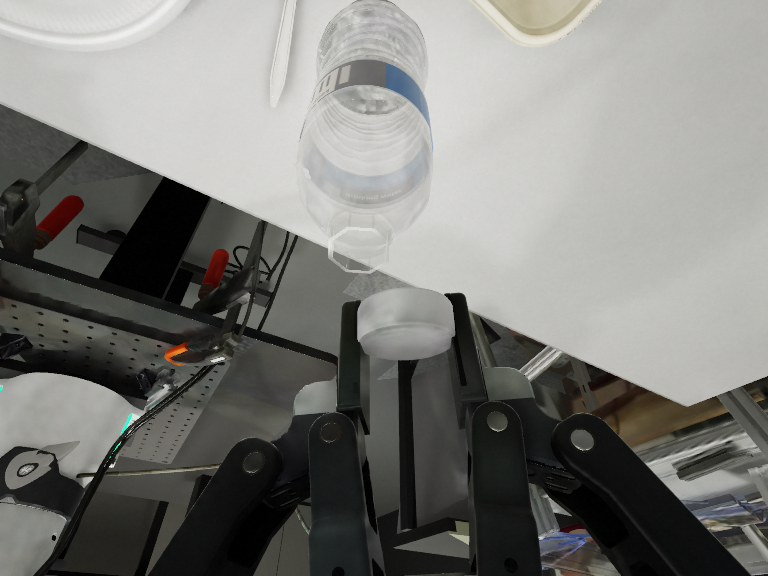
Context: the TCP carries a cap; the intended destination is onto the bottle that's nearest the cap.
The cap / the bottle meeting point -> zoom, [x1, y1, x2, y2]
[250, 160, 480, 390]
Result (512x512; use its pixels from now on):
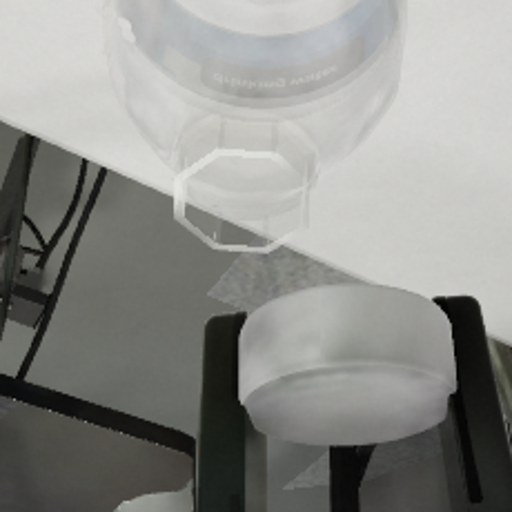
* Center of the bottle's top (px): (245, 203)
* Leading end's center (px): (344, 331)
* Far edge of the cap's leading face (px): (337, 374)
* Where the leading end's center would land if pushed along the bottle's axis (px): (340, 191)

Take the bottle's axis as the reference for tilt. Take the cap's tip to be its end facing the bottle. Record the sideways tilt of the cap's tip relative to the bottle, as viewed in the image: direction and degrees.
Left, 2°

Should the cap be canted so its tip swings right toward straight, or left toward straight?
Right

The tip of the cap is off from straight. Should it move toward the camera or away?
away

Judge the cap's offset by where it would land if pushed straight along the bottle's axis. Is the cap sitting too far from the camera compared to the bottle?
No

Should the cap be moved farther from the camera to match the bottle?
Yes
